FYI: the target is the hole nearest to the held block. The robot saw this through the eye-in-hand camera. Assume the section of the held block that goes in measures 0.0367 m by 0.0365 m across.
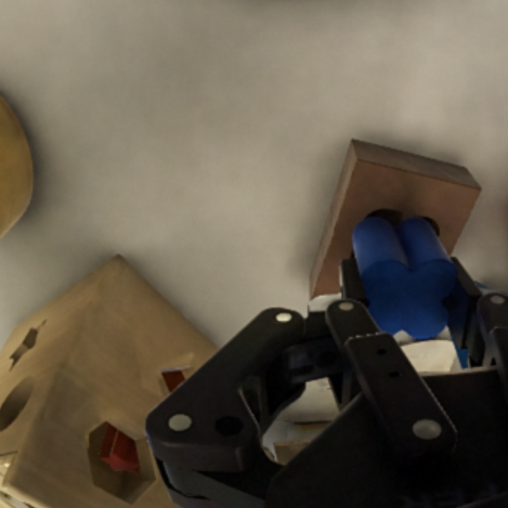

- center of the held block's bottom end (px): (391,253)
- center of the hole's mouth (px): (394,247)
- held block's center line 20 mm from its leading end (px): (398,276)
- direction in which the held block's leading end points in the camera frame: [-0.02, -0.35, 0.94]
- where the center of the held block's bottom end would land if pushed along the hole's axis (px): (389,248)
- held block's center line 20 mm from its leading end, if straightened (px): (399,282)
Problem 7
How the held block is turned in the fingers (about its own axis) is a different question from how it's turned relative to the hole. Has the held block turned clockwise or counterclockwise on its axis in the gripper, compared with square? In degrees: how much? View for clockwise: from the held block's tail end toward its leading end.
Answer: 1 degree clockwise
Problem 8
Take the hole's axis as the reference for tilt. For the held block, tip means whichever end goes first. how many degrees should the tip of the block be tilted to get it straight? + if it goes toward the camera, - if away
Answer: +9°
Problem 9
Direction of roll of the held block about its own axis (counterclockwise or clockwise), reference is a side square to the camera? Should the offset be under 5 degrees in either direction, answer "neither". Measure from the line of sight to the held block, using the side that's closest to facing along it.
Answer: clockwise
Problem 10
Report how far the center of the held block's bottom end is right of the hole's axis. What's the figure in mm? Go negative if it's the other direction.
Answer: -2.2
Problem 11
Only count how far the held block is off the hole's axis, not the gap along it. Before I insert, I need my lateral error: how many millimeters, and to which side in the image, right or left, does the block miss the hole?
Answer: 2.2 mm, left
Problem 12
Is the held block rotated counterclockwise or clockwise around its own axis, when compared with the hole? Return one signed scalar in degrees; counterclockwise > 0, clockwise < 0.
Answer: 13
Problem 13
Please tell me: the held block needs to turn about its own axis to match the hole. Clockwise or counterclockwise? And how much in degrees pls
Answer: 13 degrees clockwise
